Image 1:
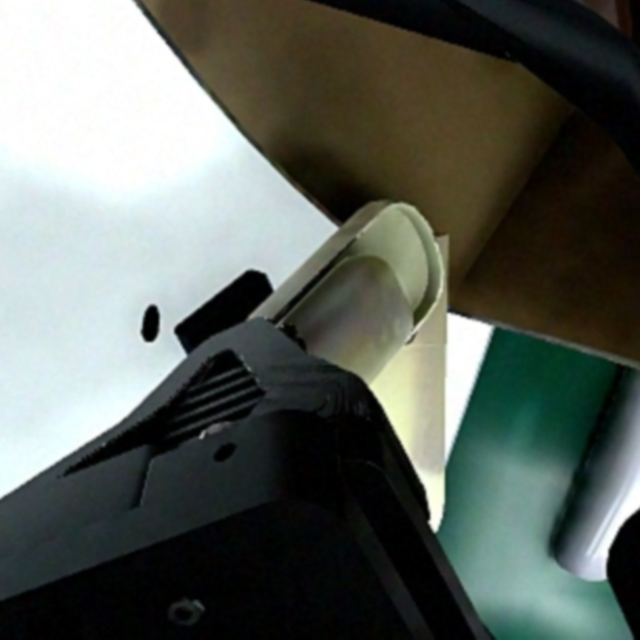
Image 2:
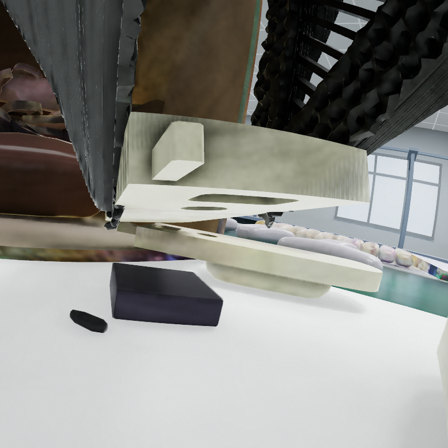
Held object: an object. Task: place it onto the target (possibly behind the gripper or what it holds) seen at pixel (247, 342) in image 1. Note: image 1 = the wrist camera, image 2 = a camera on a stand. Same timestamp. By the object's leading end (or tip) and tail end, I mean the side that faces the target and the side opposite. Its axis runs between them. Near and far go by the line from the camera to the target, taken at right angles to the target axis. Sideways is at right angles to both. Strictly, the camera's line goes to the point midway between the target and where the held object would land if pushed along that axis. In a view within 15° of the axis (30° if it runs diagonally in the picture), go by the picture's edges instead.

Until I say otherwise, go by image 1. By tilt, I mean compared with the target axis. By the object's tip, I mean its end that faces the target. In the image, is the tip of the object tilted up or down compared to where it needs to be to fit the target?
down
